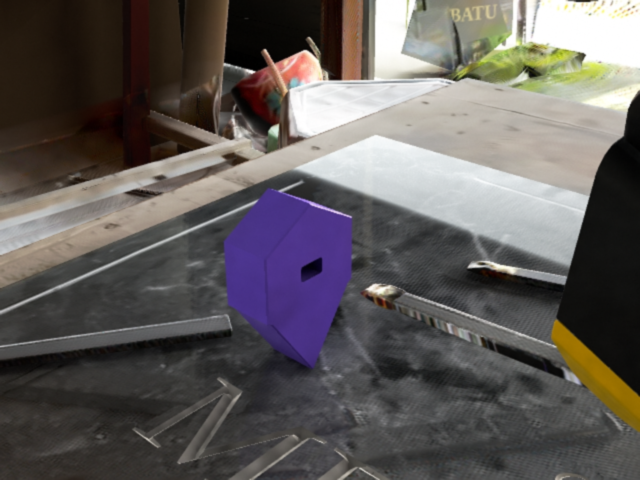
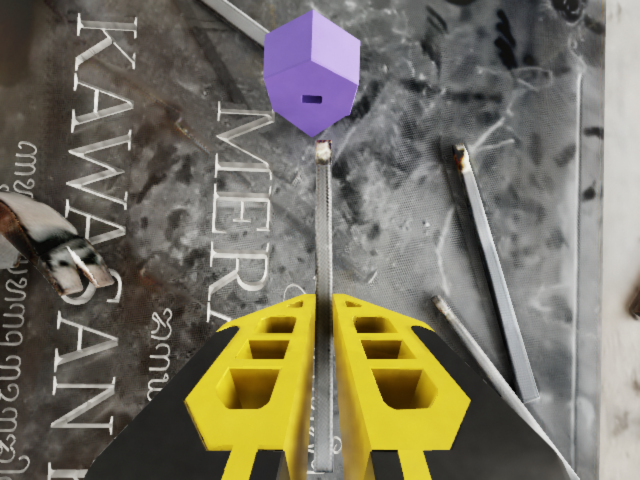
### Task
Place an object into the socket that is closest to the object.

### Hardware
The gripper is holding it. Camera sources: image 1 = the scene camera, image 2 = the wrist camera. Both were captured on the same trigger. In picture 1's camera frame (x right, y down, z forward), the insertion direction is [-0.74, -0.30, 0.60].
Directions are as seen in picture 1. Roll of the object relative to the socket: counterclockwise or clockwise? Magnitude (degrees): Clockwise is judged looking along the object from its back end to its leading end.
1° counterclockwise

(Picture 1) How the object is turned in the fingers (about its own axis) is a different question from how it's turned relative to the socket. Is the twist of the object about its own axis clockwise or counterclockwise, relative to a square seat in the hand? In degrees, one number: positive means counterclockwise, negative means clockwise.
-1

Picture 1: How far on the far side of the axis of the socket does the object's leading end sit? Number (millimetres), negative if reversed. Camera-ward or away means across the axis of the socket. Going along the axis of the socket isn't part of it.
6.3

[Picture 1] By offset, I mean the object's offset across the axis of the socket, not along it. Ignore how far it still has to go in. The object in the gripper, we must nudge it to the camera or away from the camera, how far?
To the camera, 6.3 mm.

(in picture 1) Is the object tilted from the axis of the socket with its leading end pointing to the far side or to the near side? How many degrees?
1° to the near side

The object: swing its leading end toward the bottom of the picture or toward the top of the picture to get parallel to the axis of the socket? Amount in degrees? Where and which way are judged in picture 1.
2° up
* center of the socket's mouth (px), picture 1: (311, 269)
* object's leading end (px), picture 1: (367, 288)
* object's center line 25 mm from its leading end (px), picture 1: (442, 317)
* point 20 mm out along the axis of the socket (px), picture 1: (366, 293)
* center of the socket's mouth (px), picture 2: (311, 99)
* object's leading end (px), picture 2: (323, 140)
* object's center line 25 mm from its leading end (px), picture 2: (323, 198)
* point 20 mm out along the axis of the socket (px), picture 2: (309, 147)
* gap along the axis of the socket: 15.6 mm
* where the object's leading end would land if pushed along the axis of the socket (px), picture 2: (325, 104)
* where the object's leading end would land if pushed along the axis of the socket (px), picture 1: (325, 270)
